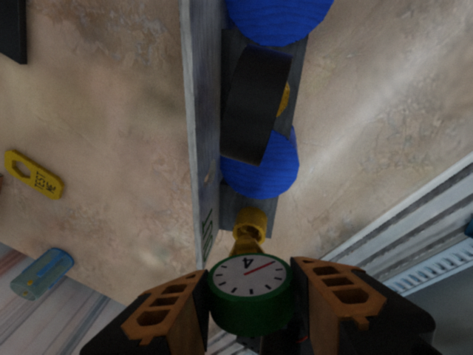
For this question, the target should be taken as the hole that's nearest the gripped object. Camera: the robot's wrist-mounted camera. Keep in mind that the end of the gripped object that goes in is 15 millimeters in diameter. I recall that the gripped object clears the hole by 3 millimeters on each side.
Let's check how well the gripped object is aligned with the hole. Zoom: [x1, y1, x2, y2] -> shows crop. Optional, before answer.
[190, 200, 290, 300]
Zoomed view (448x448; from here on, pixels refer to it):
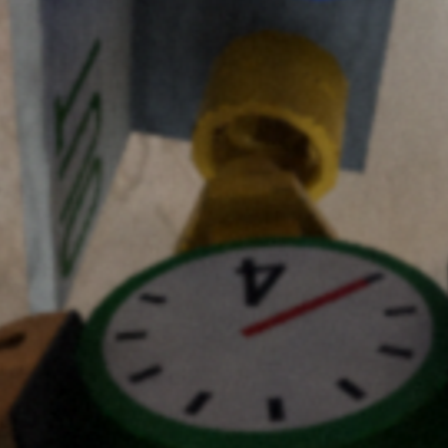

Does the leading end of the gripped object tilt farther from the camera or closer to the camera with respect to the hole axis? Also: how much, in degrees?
Farther, 25°

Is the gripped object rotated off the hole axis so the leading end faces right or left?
Left

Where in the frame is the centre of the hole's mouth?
x=263, y=159

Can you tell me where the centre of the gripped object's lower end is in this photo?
x=249, y=190

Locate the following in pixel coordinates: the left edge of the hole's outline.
x=208, y=146

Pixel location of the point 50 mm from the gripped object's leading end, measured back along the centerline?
x=266, y=338

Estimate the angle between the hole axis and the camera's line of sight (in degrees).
45°

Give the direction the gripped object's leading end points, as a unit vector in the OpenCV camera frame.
[0.00, -0.11, 0.99]

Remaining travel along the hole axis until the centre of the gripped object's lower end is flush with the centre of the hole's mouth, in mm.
7.9 mm

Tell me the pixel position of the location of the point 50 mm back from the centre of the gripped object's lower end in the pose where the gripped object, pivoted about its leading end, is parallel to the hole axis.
x=193, y=446

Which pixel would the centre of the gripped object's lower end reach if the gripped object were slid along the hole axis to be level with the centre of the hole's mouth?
x=256, y=159

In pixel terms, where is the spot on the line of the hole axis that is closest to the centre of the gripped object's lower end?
x=257, y=189
